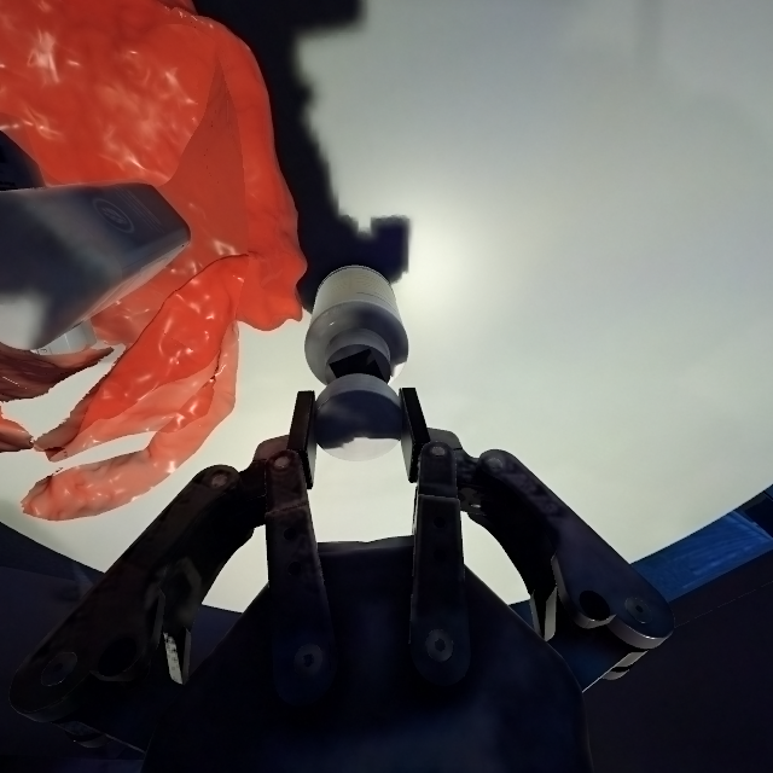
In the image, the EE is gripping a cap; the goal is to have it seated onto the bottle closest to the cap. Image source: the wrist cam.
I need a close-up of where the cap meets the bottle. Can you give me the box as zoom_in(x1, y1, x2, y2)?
zoom_in(300, 320, 450, 470)
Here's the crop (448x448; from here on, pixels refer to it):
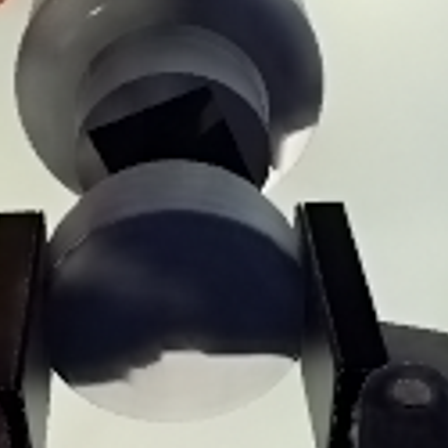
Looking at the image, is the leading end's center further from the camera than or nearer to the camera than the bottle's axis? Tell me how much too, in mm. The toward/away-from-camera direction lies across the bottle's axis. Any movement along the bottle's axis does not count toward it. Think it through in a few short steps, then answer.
Leading end at [173, 260], bottle at [173, 160]
Gap along the axis ≈ 13.2 mm
Pushed straight on, it lands at [172, 211]
Its miss has a component of 50.8 px further from the camera
Scale that way ≈ 5.11 px/mm
Offset = 50.8 / 5.11 = 9.9 mm
Final answer: 9.9 mm further
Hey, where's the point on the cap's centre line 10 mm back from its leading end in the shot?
[175, 300]
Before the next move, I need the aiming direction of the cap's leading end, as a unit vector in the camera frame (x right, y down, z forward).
[-0.09, -0.55, 0.83]
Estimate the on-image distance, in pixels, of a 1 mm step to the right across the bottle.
6.2
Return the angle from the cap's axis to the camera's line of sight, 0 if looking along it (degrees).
37
